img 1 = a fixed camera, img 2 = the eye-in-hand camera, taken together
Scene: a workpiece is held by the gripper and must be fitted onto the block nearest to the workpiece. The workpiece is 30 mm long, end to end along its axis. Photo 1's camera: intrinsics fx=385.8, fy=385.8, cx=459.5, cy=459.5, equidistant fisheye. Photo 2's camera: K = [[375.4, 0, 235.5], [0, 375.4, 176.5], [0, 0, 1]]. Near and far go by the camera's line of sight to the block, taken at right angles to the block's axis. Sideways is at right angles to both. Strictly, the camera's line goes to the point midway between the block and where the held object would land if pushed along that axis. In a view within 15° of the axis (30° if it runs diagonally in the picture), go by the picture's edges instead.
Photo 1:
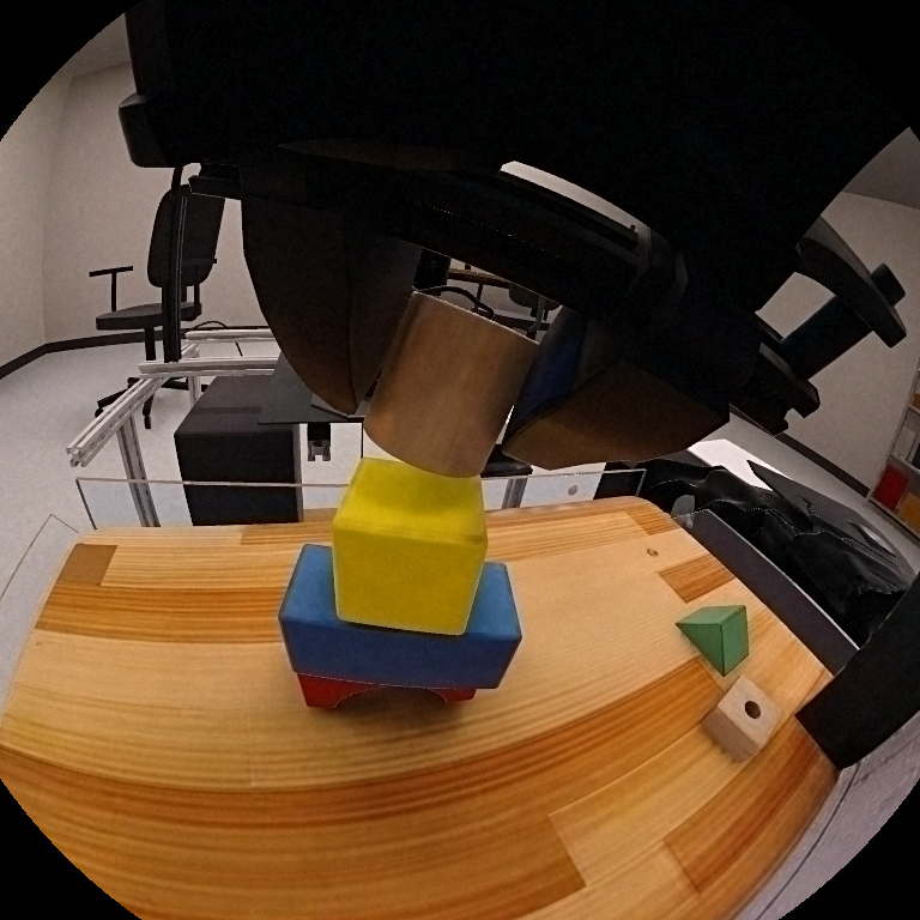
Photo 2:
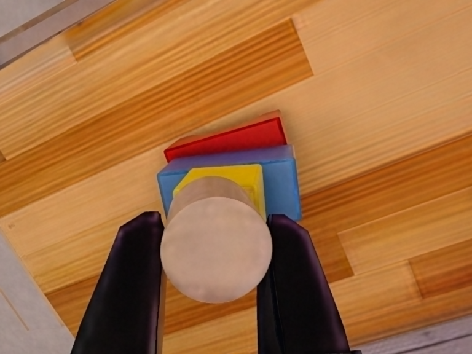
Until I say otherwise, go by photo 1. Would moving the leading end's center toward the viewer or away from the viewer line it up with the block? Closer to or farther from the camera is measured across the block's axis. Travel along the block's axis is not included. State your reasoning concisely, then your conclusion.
Photo 1: leading end at [423, 444], block at [416, 492]
Photo 2: leading end at [211, 217], block at [217, 227]
Let g be the gap along the axis, d the offset away from photo 1's camera, and s the offset to the right in photo 1
s ≈ 0.3 mm
In photo 1 it looks 10.6 mm out along the axis: 0.84 g + 0.54 d = 10.6
In photo 2 it looks -2.1 mm out along the axis: 0.45 g - 0.79 d - 0.41 s = -2.1
Solving: g = 8.1 mm, d = 7.1 mm
=> toward

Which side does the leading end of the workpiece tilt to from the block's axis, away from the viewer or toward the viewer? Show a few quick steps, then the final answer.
If it were straight, the workpiece would be seen about 65° from end-on
It's seen about 71° from end-on
Its rear end leans 71 - 65 = 6° away from the viewer, so its leading end points toward the viewer
=> toward

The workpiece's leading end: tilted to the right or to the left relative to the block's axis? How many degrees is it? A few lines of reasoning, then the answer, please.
Leading end at [423, 444]
20 mm back along its center line: [458, 360]
If it were straight, that would be at [436, 355]
The difference has a component of 23.6 px to the right
At about 4.91 px/mm, that's 23.6 / 4.91 = 4.8 mm
Its rear end leans asin(4.8 / 20) = 14° that way, so its leading end points to the left
=> left, 14 deg
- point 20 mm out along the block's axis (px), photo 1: [427, 404]
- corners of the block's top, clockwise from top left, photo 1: [361, 453], [481, 470], [490, 543], [329, 521]
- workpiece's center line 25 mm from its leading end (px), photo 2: [216, 245]
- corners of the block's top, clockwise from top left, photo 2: [171, 191], [257, 186], [263, 261], [182, 263]
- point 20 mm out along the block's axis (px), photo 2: [206, 255]
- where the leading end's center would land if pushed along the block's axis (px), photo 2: [216, 208]
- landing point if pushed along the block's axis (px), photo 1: [419, 476]

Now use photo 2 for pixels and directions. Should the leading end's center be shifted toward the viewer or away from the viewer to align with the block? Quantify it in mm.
away, 6.3 mm
